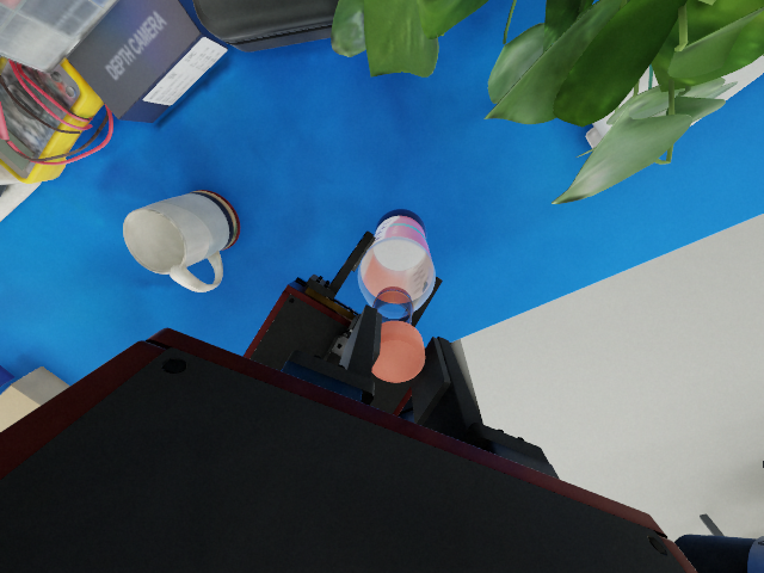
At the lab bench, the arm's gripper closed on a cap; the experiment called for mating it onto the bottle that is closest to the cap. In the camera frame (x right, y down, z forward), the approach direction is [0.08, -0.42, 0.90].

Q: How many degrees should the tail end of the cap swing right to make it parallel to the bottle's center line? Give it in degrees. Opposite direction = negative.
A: -1
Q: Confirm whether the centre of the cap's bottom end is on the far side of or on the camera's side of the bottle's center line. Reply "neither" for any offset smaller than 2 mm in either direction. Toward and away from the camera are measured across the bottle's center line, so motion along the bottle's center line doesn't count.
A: Camera's side
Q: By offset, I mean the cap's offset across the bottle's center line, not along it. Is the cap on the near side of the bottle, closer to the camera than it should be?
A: Yes
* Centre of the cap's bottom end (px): [395, 343]
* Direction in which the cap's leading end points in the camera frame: [0.05, -0.39, 0.92]
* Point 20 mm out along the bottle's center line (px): [390, 336]
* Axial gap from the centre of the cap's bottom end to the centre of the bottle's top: 33.1 mm
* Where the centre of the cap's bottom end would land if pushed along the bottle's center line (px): [397, 313]
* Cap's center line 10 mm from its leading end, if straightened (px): [394, 355]
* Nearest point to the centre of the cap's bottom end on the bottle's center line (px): [389, 350]
